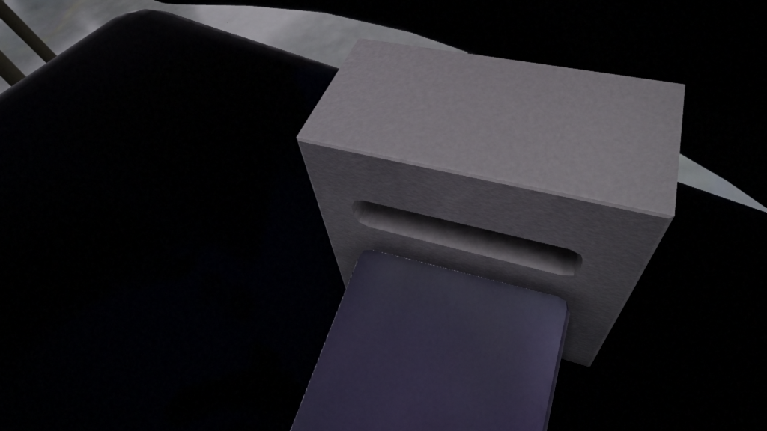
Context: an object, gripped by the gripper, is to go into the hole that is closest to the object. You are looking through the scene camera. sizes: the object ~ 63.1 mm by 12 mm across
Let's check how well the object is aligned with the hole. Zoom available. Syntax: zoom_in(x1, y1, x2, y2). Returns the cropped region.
zoom_in(300, 31, 700, 431)
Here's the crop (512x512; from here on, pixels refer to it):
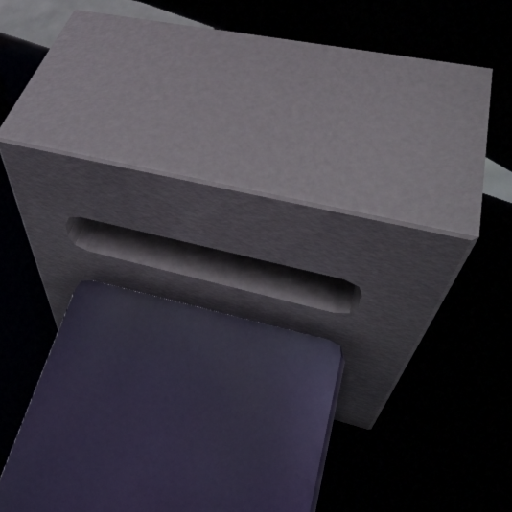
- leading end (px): (206, 311)
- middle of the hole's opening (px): (204, 263)
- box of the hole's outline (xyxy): [62, 212, 366, 317]
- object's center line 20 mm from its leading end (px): (182, 393)
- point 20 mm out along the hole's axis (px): (176, 344)
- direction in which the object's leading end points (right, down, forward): [0.33, -0.85, 0.41]
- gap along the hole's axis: 0.9 mm
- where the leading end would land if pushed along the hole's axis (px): (207, 308)
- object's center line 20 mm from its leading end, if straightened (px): (181, 388)

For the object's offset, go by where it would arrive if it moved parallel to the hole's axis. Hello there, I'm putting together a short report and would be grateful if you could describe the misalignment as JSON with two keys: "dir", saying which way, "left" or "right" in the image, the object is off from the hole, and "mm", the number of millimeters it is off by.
{"dir": "right", "mm": 3.8}

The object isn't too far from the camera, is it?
Yes, it is.

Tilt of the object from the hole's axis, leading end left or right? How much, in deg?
left, 2°

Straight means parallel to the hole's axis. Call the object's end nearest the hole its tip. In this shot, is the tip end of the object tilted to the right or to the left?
It's tilted to the left.

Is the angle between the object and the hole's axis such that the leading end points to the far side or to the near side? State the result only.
near side
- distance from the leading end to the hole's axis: 18.2 mm
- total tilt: 8°
